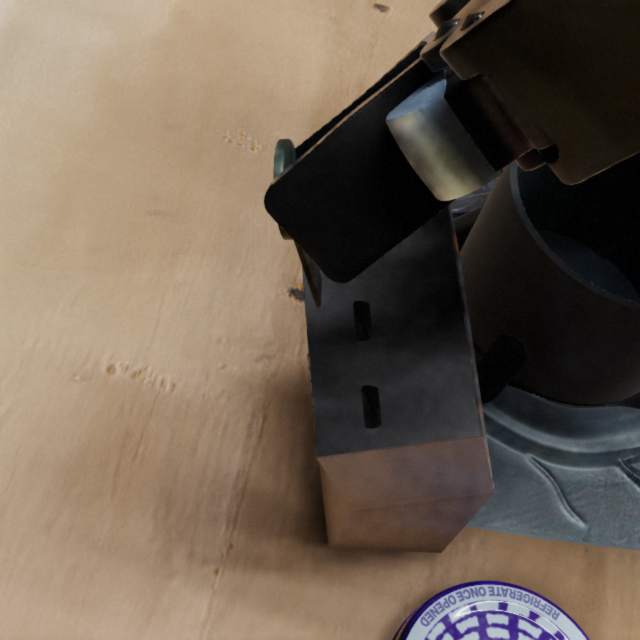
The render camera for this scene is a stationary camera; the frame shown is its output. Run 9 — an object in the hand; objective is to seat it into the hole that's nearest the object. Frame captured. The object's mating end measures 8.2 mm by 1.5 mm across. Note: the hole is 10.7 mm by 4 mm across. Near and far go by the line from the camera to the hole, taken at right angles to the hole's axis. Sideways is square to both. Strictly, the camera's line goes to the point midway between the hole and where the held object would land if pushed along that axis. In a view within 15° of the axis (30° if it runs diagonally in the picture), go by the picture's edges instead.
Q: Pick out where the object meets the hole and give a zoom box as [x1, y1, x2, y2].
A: [270, 220, 420, 370]
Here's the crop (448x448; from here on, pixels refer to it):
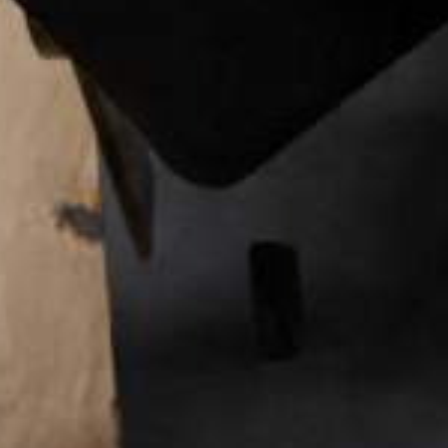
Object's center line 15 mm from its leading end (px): [119, 127]

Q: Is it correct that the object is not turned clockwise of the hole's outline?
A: No

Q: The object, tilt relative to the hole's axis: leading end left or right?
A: Left

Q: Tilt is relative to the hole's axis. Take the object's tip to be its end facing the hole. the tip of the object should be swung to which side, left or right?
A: right
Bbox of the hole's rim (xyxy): [248, 241, 306, 362]
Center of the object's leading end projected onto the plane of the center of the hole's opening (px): [196, 321]
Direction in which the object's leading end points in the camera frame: [0.13, 0.40, 0.91]
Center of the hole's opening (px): [277, 300]
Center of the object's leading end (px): [147, 218]
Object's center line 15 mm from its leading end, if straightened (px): [105, 129]
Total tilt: 4°
